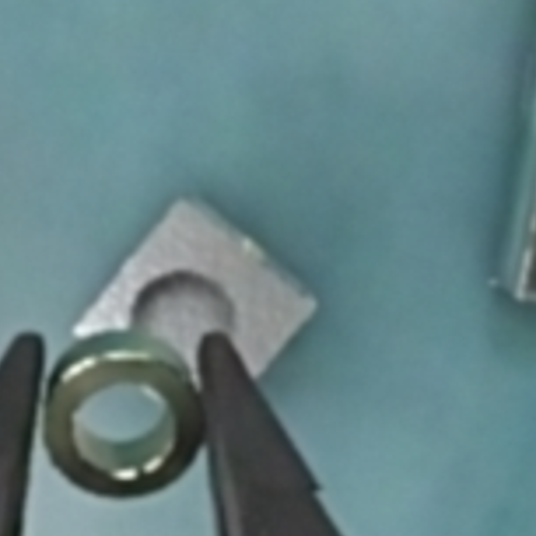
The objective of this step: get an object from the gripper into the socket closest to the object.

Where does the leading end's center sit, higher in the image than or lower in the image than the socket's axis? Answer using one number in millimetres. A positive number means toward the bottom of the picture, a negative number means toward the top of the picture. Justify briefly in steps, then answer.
Leading end at (120, 398), socket at (181, 323)
Gap along the axis ≈ 74.3 mm
Pushed straight in, it lands at (157, 308)
Its miss has a component of 15.0 px toward the top of the picture
Scale that way ≈ 3.88 px/mm
Offset = 15.0 / 3.88 = 3.9 mm
Answer: -3.9

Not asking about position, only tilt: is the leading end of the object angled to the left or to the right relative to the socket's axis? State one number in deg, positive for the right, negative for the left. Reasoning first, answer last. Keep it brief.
Leading end at (120, 398)
10 mm back along its center line: (123, 424)
If it were straight, that would be at (112, 418)
The difference has a component of 10.8 px to the right
At about 6.49 px/mm, that's 10.8 / 6.49 = 1.7 mm
Its tail end leans asin(1.7 / 10) = 10° that way, so its leading end points to the left
Answer: -10

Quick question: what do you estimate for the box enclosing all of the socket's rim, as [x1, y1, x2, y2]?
[128, 270, 235, 375]

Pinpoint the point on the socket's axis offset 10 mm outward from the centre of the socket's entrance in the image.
(179, 332)

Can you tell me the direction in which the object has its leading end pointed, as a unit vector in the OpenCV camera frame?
[-0.03, -0.17, 0.98]
